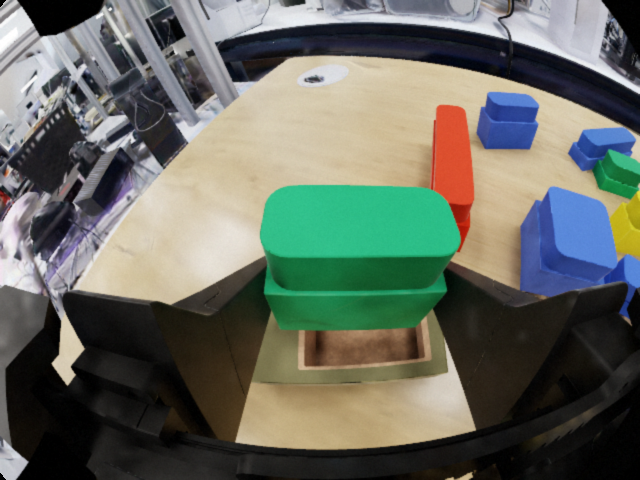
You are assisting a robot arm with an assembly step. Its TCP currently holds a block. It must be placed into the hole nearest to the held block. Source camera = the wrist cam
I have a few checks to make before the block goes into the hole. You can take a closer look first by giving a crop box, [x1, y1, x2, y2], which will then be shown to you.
[230, 150, 500, 420]
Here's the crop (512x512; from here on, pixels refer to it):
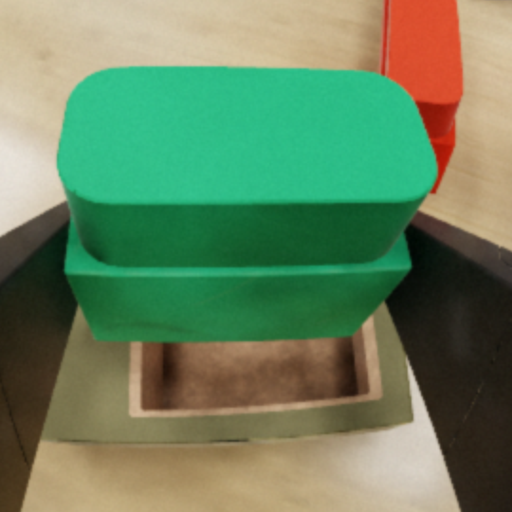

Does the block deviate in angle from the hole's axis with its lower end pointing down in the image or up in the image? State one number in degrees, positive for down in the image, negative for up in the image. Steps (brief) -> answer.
Lower end at [224, 282]
50 mm back along its center line: [247, 158]
If it were straight, that would be at [183, 182]
The difference has a component of 20.0 px up in the image
At about 5.12 px/mm, that's 20.0 / 5.12 = 3.9 mm
Its top leans asin(3.9 / 50) = 4° that way, so its lower end points down in the image
So: 4

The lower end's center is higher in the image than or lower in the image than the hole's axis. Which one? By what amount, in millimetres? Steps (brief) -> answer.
Lower end at [224, 282], hole at [250, 347]
Gap along the axis ≈ 33.2 mm
Pushed straight in, it lands at [238, 317]
Its miss has a component of 30.7 px up in the image
Scale that way ≈ 3.15 px/mm
Offset = 30.7 / 3.15 = 9.7 mm
So: Higher, 9.7 mm

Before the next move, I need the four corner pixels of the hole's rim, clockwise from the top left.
[142, 299], [355, 278], [370, 393], [140, 410]

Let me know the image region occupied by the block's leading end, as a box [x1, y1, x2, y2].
[93, 226, 354, 341]

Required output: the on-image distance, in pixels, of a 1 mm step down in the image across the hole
3.2

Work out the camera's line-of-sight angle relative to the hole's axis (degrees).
13 degrees

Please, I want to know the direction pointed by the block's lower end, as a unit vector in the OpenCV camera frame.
[0.01, 0.60, 0.80]
